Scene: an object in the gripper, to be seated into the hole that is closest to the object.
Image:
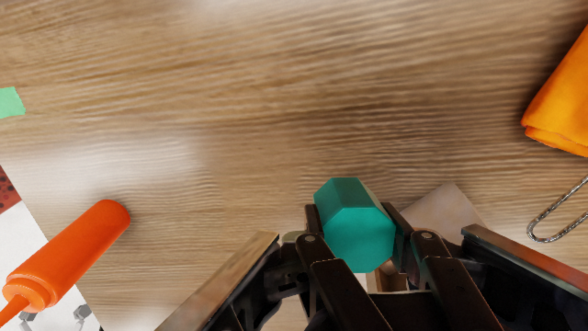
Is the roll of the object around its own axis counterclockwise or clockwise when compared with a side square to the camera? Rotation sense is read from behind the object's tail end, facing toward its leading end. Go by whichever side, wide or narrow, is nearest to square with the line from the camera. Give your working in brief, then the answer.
Across its leading end, its midline runs from [359, 251] to [383, 231]
Square to the camera, that would run from [360, 253] to [382, 229]
So it's rolled about 13° clockwise
So: Clockwise
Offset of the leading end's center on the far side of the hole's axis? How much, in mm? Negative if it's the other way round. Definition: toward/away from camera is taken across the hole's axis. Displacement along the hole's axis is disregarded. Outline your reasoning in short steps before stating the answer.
Leading end at [371, 241], hole at [409, 278]
Gap along the axis ≈ 37.2 mm
Pushed straight in, it lands at [411, 280]
Its miss has a component of 3.0 px to the near side
Scale that way ≈ 1.27 px/mm
Offset = 3.0 / 1.27 = 2.4 mm
So: -2.4
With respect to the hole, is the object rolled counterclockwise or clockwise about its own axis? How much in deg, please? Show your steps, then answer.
Across its leading end, its midline runs from [359, 251] to [383, 231]
Matched to the hole, that would run from [358, 249] to [384, 233]
So it's rolled about 11° counterclockwise
So: Counterclockwise, 11°
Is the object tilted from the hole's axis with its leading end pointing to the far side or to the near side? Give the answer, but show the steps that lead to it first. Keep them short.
If it were straight, the object would be seen about 57° from end-on
It's seen about 56° from end-on
Its tail end leans 57 - 56 = 1° to the near side, so its leading end points to the far side
So: Far side
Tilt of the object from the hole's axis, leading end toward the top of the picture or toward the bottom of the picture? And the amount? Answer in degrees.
Up, 1°
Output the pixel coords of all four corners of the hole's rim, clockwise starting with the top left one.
[378, 267], [428, 238], [452, 294], [387, 324]
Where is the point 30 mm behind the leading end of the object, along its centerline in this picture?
[335, 208]
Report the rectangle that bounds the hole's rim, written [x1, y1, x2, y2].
[378, 238, 452, 324]
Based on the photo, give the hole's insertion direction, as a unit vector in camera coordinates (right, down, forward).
[0.71, 0.68, 0.21]
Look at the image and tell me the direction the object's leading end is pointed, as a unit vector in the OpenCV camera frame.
[0.71, 0.66, 0.23]
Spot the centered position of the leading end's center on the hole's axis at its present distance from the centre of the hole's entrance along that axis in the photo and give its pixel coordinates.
[369, 240]
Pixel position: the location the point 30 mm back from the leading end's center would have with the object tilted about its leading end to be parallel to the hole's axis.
[335, 207]
